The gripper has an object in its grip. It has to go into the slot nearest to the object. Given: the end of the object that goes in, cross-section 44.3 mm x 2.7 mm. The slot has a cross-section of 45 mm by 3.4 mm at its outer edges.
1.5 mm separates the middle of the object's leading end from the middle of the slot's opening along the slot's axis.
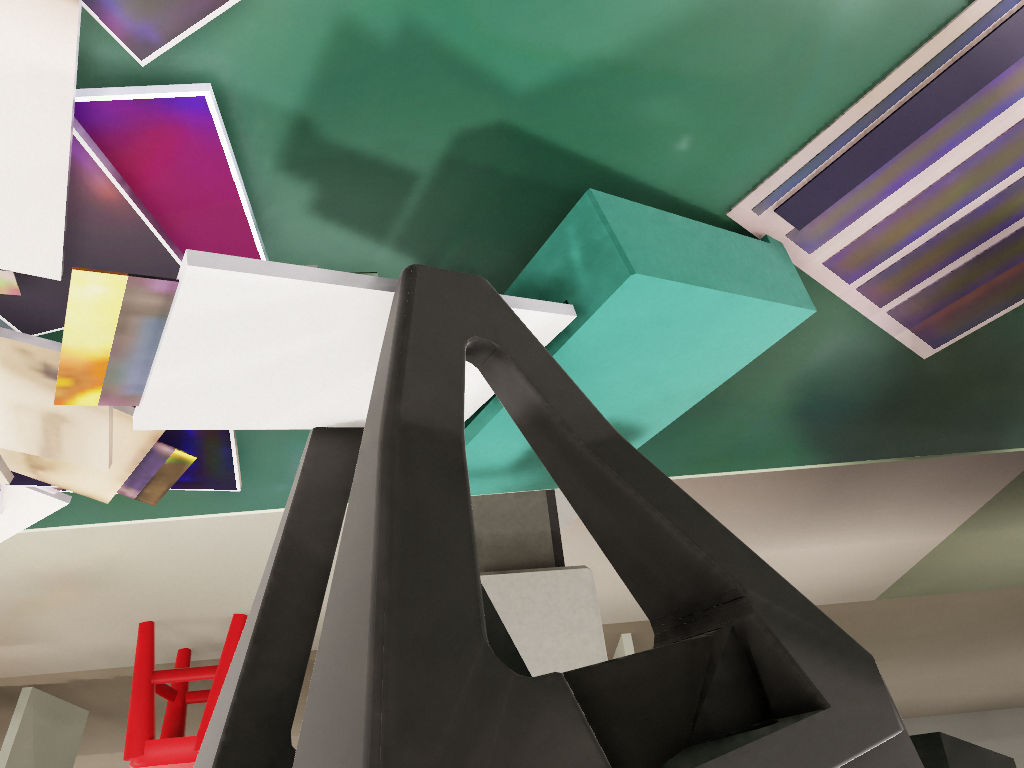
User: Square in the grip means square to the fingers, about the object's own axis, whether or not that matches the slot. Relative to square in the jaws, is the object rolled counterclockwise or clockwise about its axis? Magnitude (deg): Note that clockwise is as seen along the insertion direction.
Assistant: 0°

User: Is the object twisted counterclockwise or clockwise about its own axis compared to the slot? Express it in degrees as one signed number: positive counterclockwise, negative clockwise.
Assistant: -4

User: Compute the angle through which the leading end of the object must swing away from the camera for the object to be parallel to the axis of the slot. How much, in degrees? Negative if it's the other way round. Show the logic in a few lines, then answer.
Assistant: Leading end at [509, 373]
50 mm back along its center line: [252, 358]
If it were straight, that would be at [253, 358]
The difference has a component of 1.1 px away from the camera
At about 1.99 px/mm, that's 1.1 / 1.99 = 0.6 mm
Its back end leans asin(0.6 / 50) = 1° that way, so its leading end points toward the camera
Final answer: +1

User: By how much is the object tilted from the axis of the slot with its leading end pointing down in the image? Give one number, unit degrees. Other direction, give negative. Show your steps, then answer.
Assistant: Leading end at [509, 373]
50 mm back along its center line: [252, 358]
If it were straight, that would be at [253, 358]
The difference has a component of 0.1 px down in the image
At about 6.48 px/mm, that's 0.1 / 6.48 = 0.0 mm
Its back end leans asin(0.0 / 50) = 0° that way
Final answer: 0

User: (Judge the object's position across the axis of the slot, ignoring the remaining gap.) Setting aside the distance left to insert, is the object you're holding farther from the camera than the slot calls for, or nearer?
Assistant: Nearer

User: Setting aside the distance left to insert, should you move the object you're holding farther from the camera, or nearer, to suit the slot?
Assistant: Farther
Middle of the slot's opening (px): [506, 375]
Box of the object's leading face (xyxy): [455, 306, 576, 427]
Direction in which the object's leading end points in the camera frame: [0.79, 0.04, 0.61]
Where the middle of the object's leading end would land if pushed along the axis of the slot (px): [515, 373]
